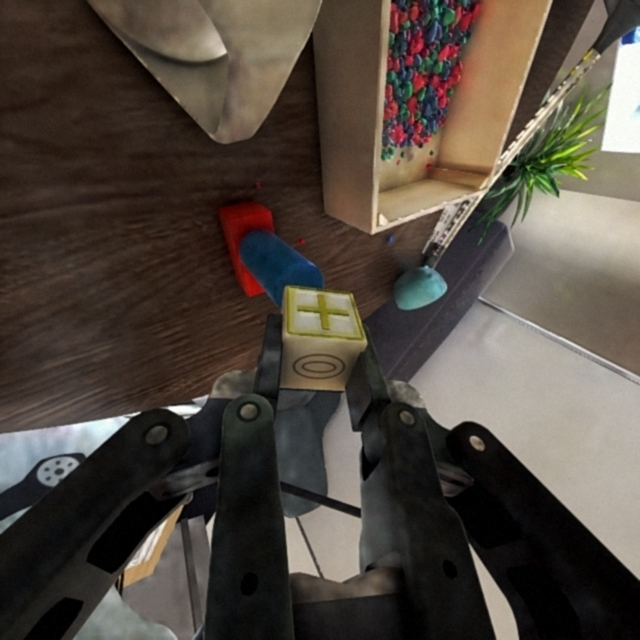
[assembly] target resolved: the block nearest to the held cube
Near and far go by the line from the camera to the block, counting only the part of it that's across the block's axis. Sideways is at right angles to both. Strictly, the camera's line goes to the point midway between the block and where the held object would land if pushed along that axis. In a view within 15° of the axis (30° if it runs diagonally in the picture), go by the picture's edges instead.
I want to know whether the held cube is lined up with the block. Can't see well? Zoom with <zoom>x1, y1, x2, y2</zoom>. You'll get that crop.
<zoom>220, 220, 390, 390</zoom>
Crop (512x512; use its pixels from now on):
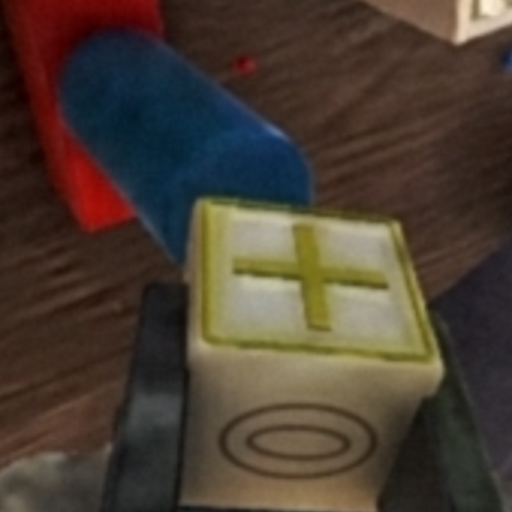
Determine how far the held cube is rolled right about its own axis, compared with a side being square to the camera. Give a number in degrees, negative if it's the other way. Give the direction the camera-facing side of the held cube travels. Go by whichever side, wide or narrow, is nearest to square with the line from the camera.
+14
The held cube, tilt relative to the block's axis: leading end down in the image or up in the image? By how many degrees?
24 degrees up
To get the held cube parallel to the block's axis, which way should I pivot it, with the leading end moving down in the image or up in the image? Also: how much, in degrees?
24 degrees down
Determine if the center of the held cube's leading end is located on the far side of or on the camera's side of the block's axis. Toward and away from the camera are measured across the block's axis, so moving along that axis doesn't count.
Camera's side
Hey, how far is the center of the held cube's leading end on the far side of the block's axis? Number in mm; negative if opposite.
-3
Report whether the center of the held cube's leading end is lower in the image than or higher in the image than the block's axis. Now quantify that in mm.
4 mm lower
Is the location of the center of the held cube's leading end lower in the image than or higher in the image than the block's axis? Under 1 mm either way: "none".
Lower
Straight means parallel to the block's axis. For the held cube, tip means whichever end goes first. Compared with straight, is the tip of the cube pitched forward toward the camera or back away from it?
The tip is pitched back away from the camera.
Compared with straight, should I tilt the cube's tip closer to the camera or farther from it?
Closer to the camera.
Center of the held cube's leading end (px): [280, 286]
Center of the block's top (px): [244, 212]
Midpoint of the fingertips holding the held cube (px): [287, 345]
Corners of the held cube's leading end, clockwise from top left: [195, 186], [401, 214], [349, 366], [173, 349]
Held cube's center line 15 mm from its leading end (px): [285, 355]
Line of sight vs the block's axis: 40 degrees
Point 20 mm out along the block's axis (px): [304, 270]
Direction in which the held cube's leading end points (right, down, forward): [-0.07, -0.65, 0.76]
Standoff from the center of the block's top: 21 mm
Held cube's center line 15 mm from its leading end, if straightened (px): [334, 342]
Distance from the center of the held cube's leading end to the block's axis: 5 mm
